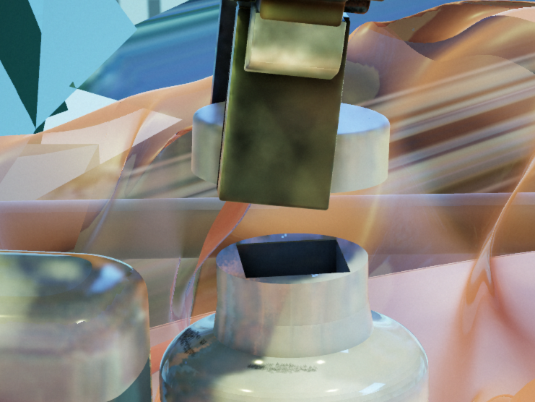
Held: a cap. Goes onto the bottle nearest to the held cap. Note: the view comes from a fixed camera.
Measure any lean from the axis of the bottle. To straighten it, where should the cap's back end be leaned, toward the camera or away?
It should be leaned toward the camera.

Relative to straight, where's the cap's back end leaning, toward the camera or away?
It's leaning away from the camera.

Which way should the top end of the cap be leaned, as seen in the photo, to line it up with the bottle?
Left

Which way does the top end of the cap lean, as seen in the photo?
Right
